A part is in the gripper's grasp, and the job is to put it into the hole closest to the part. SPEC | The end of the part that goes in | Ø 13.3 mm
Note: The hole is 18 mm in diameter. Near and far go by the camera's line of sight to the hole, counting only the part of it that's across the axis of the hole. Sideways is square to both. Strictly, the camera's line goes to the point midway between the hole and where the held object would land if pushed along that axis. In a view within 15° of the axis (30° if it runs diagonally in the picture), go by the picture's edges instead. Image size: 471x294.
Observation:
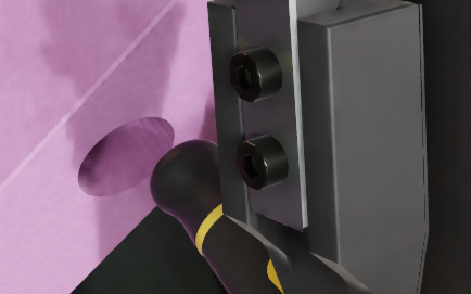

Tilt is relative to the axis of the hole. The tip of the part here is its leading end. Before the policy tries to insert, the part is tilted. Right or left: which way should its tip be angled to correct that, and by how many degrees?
Right, 3 degrees
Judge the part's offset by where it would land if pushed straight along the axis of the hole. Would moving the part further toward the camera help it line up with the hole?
No
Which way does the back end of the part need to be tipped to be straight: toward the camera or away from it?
The back end needs to be tipped away from the camera.
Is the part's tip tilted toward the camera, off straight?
No.
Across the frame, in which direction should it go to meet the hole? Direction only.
left
